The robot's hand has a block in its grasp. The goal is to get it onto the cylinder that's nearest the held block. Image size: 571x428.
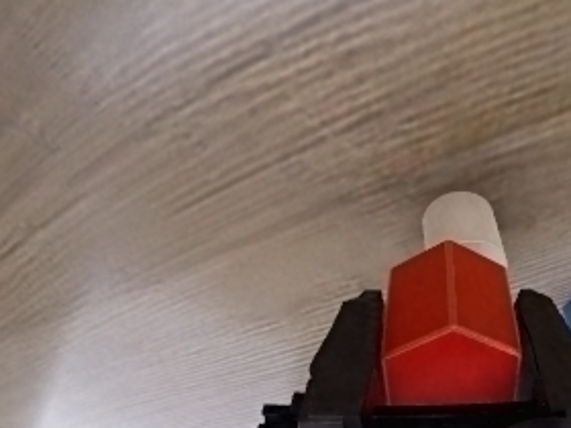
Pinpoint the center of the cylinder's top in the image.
(468, 271)
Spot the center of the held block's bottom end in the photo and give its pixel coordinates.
(448, 292)
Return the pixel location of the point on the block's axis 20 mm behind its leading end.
(450, 334)
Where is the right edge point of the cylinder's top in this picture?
(508, 264)
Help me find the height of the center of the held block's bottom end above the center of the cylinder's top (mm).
10.5 mm
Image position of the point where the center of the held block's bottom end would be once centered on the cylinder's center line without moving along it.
(472, 293)
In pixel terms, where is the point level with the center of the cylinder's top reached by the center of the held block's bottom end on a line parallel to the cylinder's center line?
(444, 270)
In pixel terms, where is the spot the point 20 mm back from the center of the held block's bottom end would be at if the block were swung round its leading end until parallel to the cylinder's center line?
(455, 338)
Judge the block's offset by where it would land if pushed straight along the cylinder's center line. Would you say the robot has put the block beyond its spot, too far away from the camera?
No
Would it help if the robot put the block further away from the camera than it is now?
Yes
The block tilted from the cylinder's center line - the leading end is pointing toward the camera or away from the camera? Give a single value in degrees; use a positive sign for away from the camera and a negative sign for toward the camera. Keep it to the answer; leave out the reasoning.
7
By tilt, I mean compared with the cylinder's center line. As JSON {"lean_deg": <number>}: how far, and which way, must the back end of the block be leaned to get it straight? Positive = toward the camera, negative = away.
{"lean_deg": -7}
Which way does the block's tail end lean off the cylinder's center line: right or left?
Left
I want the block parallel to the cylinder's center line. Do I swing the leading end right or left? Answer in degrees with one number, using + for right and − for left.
-4
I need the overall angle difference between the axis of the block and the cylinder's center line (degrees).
8°
